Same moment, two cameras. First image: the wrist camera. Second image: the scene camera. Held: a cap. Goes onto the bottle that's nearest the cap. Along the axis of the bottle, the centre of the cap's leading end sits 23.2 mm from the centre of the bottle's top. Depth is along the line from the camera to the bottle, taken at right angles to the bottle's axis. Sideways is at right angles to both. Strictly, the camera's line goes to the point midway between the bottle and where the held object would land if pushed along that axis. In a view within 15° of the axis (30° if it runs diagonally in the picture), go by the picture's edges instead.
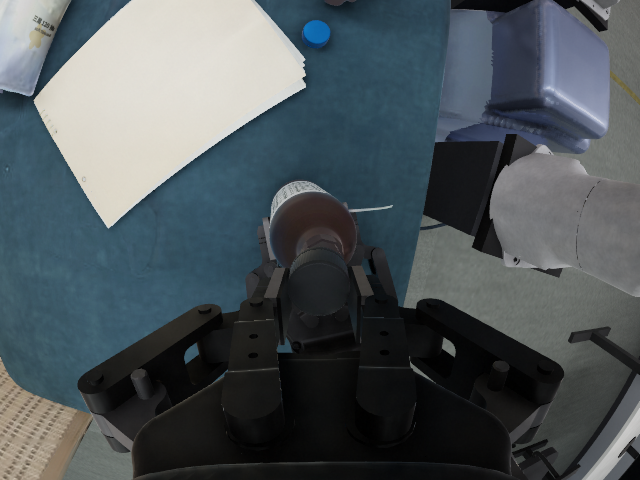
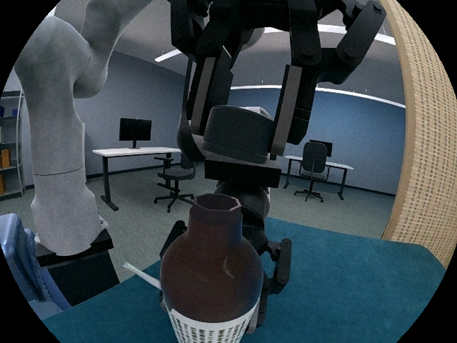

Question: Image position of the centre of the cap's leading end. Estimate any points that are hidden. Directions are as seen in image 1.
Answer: (319, 273)
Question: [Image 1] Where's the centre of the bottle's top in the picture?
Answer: (324, 258)
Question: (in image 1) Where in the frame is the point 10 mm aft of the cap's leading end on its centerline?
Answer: (319, 282)
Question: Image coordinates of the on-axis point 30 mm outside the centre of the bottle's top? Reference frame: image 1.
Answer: (333, 277)
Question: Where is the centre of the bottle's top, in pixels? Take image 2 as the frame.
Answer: (216, 201)
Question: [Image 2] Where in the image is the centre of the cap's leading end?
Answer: (233, 155)
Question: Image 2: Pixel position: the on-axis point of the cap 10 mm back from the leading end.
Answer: (238, 133)
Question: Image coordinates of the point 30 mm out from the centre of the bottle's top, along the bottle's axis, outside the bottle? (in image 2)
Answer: (221, 139)
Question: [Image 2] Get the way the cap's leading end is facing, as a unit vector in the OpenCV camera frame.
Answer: [-0.24, 0.95, 0.18]
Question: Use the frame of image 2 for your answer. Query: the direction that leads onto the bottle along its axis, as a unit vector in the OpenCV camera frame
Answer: [-0.09, 0.98, 0.19]
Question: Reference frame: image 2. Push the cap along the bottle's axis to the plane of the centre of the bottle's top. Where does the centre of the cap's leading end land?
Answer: (228, 203)
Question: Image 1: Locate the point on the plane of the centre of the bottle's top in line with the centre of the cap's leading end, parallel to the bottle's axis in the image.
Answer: (313, 259)
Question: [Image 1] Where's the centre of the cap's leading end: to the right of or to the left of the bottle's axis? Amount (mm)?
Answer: left, 5.9 mm
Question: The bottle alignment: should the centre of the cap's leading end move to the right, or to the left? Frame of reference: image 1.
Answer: right
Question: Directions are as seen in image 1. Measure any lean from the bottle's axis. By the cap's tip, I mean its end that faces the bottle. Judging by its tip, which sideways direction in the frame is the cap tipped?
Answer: Right
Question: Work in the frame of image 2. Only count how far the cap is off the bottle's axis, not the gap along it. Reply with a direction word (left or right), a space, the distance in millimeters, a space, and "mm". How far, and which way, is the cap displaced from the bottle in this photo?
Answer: right 6.0 mm
